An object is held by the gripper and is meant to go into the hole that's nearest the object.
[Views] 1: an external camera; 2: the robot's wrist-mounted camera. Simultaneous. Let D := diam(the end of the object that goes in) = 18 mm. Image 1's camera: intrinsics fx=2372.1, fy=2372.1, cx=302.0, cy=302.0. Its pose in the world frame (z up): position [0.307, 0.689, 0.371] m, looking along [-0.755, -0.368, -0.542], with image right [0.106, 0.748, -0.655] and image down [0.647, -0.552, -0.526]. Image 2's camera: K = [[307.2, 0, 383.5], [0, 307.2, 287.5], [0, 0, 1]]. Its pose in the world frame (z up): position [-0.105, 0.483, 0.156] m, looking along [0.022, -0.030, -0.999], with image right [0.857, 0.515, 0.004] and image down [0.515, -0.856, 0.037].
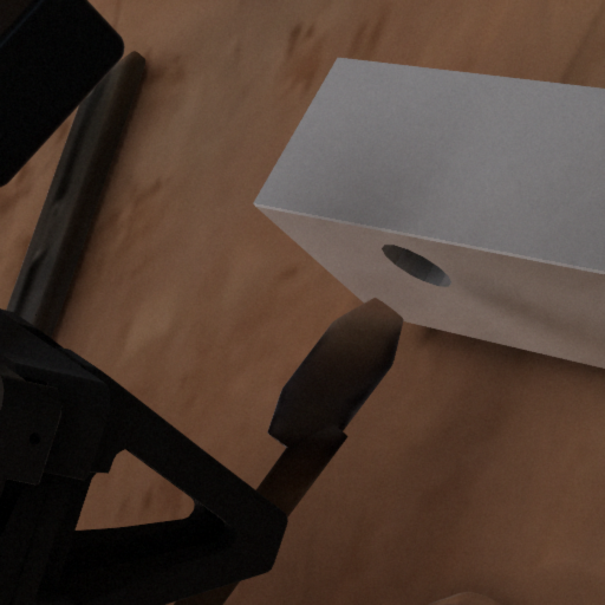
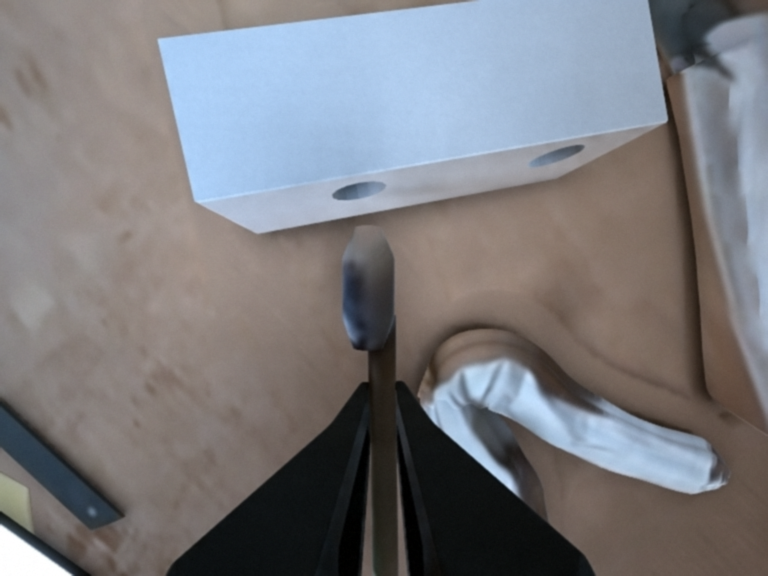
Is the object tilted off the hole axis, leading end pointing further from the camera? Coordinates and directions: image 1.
No
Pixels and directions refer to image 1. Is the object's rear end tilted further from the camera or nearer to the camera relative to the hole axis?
Further
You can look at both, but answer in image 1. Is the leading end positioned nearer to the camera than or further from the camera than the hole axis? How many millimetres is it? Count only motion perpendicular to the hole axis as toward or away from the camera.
1.3 mm nearer
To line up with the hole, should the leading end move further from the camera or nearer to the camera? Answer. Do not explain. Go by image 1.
Further
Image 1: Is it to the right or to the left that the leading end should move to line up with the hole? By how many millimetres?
0.9 mm right
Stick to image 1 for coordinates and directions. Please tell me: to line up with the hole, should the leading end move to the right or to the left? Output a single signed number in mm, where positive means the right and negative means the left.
+0.9
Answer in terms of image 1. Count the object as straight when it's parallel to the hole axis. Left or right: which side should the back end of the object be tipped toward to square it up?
Right
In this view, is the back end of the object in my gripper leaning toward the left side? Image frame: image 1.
Yes
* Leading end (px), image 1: (388, 308)
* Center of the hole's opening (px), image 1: (416, 265)
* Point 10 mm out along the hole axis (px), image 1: (397, 300)
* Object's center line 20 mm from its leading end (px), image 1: (339, 375)
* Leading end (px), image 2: (368, 227)
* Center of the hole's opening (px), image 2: (359, 191)
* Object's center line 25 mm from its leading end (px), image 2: (369, 300)
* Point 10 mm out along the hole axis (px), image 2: (365, 220)
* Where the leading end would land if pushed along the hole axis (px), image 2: (360, 189)
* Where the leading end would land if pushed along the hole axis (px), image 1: (414, 262)
